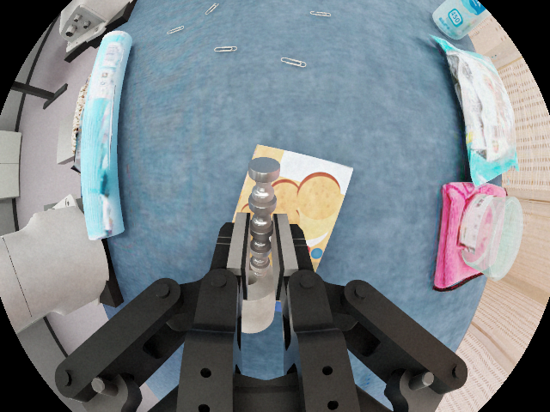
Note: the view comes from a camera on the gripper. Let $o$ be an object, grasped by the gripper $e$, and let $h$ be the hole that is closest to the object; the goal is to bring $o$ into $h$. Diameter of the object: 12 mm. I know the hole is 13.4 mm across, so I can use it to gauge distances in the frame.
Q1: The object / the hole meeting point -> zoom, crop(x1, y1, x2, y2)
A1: crop(200, 210, 310, 320)
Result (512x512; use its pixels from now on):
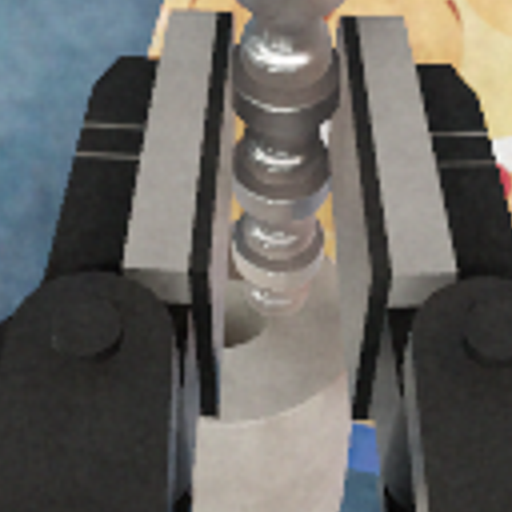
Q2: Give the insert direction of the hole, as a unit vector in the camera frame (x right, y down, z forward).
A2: [-0.06, 0.88, 0.47]
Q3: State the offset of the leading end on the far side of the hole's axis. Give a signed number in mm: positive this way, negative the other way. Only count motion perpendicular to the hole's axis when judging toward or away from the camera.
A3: 0.2
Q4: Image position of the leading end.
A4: (276, 293)
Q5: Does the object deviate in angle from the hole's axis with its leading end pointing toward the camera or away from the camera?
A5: Away
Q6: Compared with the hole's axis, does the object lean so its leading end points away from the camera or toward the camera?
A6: Away
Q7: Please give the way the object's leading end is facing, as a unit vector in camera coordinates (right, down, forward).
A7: [-0.08, 0.74, 0.67]
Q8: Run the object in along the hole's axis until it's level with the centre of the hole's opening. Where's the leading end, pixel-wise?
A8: (276, 311)
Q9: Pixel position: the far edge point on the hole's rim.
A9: (223, 278)
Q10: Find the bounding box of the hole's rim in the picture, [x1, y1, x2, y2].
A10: [177, 279, 269, 347]
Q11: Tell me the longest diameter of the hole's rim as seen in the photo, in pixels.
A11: 92 px
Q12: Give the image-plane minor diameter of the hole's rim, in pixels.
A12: 68 px
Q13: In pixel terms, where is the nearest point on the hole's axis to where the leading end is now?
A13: (222, 294)
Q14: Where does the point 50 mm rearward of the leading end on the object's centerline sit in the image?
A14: (285, 56)
